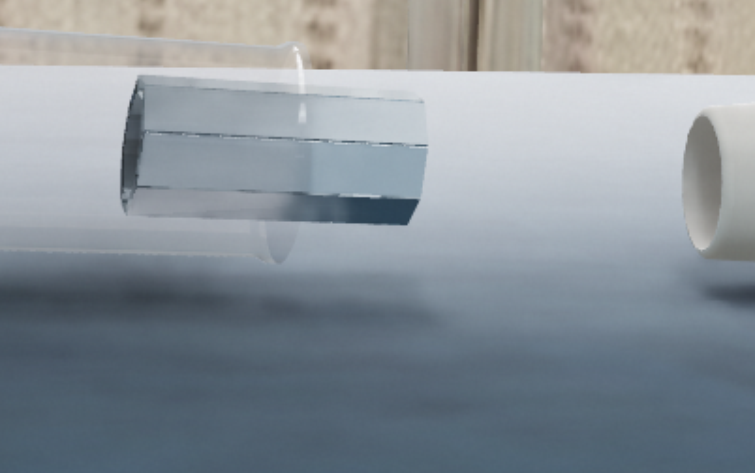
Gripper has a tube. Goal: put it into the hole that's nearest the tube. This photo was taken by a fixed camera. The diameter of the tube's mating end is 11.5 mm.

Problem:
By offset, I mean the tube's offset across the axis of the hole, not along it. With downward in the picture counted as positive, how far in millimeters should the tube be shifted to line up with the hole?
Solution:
+2.5 mm
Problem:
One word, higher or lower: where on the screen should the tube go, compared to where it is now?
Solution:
lower
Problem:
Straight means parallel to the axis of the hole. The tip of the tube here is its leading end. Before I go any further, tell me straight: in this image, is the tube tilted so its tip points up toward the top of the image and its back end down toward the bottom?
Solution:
No
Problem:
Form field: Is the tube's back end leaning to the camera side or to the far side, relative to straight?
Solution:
The back end leans 5° to the camera side.
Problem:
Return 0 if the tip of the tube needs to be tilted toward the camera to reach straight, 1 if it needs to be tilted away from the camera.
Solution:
0
